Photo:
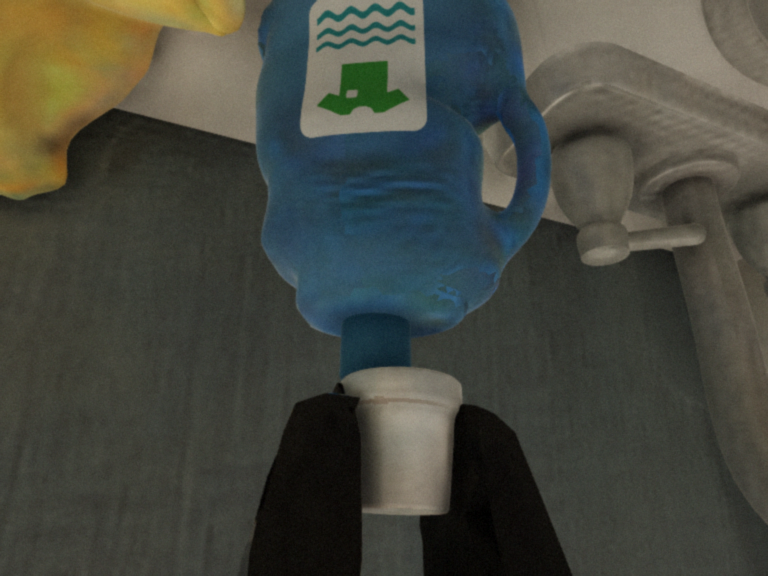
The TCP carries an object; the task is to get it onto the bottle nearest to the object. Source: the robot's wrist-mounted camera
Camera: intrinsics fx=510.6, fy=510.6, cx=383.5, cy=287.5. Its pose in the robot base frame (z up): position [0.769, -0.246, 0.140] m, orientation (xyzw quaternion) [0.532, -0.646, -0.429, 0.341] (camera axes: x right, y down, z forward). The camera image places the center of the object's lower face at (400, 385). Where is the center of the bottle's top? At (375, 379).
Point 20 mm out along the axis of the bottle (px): (373, 479)
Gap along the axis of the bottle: 2 mm
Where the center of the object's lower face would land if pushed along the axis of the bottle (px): (400, 376)

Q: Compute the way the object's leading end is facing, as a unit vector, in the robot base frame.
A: [-0.07, 0.00, -1.00]

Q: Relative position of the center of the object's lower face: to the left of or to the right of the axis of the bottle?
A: Right

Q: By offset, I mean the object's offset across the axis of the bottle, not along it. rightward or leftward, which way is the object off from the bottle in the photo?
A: rightward

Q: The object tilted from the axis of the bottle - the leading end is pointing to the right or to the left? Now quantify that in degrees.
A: Right, 1.0 degrees

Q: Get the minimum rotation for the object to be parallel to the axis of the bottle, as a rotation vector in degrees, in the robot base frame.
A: [0, -4, 0]

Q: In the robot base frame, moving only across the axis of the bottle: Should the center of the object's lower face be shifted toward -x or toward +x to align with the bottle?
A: -x

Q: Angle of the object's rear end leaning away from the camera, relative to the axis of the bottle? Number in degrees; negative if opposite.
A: -3.6

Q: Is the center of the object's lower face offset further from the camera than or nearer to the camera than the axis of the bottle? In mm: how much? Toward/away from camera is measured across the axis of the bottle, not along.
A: Nearer, 3 mm

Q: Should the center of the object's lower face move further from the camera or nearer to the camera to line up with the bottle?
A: Further
